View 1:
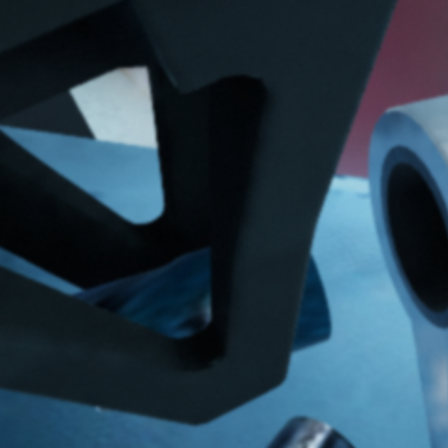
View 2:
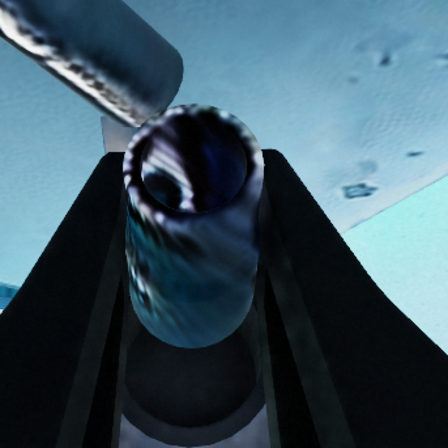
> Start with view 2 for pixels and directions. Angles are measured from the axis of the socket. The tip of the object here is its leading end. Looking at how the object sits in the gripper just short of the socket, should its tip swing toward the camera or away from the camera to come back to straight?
Its tip should swing 2° away from the camera.
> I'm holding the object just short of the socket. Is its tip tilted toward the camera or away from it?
Toward the camera.
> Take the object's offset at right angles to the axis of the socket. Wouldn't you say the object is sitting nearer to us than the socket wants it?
No
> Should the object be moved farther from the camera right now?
No
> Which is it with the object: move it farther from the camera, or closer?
Move it closer to the camera, 2 mm.
